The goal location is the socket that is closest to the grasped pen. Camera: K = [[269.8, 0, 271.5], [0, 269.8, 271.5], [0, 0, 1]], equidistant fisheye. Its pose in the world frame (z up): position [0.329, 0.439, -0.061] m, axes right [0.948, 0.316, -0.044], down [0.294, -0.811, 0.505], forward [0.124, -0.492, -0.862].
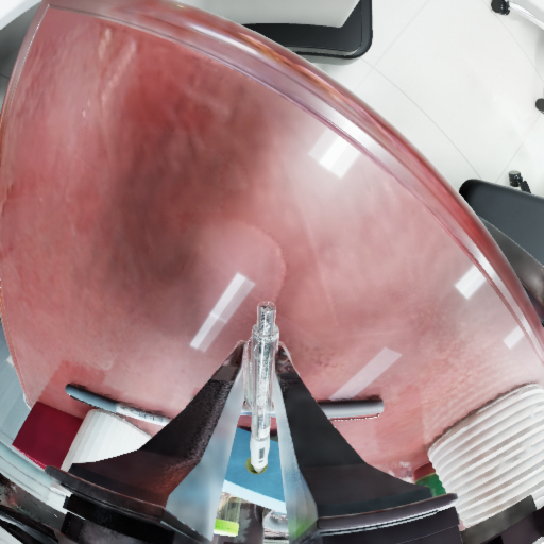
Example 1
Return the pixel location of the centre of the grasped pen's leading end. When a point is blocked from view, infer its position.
(258, 470)
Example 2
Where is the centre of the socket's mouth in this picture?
(256, 464)
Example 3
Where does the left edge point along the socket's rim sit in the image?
(247, 463)
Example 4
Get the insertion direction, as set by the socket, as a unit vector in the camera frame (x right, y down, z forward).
[-0.07, 0.86, 0.51]
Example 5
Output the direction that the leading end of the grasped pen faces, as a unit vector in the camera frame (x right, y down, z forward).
[-0.05, 0.90, 0.44]
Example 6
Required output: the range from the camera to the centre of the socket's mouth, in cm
21.6 cm
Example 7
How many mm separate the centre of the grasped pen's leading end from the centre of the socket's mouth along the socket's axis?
Hard to tell at this size: roughly 0 to 21 mm. A closer look would settle it.
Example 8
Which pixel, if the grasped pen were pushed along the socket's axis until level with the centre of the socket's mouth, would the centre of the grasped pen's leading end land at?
(258, 473)
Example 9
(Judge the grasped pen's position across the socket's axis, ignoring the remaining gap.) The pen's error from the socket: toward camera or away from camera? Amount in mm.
Toward camera, 7 mm.
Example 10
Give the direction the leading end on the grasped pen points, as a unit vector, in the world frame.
[0.27, -0.96, 0.07]
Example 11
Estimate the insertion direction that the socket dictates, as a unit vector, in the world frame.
[0.25, -0.97, 0.00]
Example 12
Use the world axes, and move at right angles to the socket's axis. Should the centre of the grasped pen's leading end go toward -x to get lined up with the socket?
Yes
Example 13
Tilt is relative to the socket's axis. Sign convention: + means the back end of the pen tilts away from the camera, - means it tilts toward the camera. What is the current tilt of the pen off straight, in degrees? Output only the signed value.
+4
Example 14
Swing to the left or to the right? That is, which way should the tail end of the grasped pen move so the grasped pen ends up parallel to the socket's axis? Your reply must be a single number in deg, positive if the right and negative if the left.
1
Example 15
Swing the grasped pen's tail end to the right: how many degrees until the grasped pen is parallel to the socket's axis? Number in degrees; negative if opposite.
1
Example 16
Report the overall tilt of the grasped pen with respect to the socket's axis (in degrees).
4
